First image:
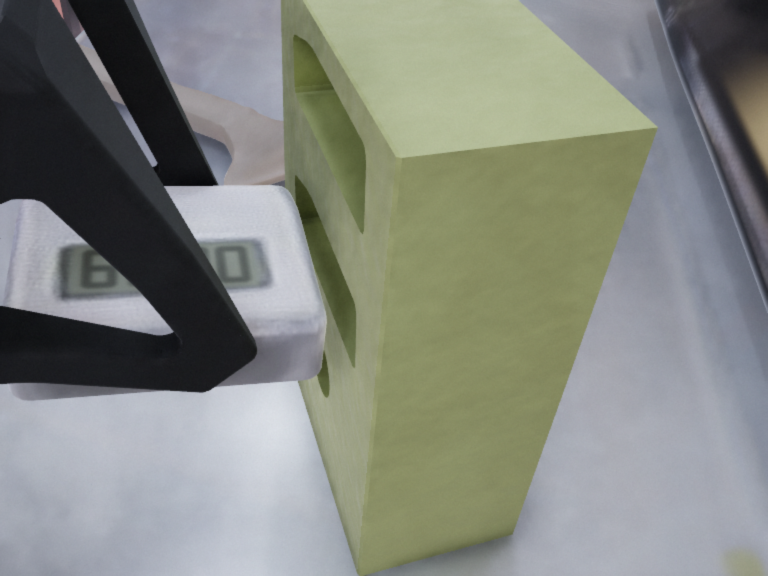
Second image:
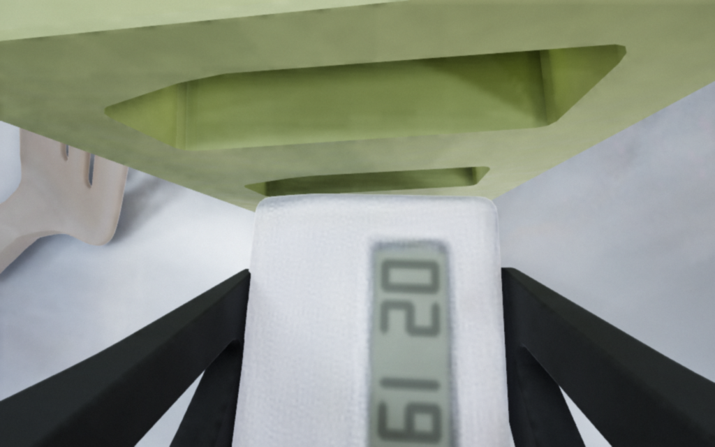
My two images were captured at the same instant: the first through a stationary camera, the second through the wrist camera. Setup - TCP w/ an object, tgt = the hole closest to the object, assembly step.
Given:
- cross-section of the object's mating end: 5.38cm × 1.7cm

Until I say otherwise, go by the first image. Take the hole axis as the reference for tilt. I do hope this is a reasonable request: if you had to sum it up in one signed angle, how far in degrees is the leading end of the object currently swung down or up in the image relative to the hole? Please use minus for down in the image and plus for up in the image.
-6°
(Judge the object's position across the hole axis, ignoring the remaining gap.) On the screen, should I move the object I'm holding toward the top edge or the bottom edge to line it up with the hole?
top
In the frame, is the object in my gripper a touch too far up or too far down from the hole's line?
down
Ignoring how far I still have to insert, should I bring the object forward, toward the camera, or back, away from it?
I should bring it back.
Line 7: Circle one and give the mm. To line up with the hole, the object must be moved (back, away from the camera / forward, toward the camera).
Back, away from the camera, 1 mm
